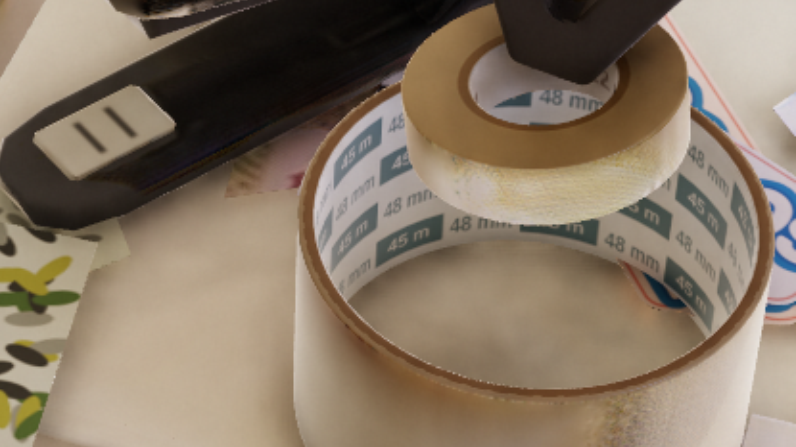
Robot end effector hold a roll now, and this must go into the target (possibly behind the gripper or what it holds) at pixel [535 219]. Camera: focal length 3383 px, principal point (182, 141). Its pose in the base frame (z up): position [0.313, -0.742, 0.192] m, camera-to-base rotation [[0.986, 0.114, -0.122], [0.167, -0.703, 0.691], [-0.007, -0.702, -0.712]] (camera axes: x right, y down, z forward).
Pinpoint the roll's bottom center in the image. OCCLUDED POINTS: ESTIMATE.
(548, 136)
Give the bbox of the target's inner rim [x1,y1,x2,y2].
[314, 65, 755, 387]
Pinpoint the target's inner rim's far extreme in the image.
(550, 66)
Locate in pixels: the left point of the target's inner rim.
(315, 196)
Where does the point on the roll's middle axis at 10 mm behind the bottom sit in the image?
(544, 89)
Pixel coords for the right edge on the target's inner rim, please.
(758, 241)
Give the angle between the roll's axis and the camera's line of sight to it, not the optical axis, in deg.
52
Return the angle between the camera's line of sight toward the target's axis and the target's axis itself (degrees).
44
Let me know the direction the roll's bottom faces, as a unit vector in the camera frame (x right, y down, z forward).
[0.13, 0.78, 0.61]
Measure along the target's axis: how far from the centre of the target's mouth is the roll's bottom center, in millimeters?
18.6 mm
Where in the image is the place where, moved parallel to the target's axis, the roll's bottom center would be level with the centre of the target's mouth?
(540, 212)
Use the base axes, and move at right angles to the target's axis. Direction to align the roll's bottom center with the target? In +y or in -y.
-y
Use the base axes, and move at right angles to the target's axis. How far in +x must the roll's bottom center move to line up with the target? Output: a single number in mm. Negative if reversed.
-0.7
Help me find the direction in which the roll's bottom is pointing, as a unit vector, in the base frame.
[0.14, -0.10, -0.98]
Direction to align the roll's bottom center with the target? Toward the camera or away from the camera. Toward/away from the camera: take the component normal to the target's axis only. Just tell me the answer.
Toward
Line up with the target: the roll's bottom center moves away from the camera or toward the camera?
Toward
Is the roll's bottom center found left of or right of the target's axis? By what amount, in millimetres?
0.7 mm right
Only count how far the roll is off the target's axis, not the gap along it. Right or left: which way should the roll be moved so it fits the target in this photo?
left
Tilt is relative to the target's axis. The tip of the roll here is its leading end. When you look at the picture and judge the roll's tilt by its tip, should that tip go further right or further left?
The tip should go further left.
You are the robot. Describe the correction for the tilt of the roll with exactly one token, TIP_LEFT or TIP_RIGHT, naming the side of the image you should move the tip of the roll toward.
TIP_LEFT
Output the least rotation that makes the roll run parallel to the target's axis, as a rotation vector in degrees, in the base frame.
[6, 8, 0]
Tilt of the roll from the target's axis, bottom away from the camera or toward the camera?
Toward
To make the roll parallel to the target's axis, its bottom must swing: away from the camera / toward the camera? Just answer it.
Away
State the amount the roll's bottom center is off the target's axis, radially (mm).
1.8
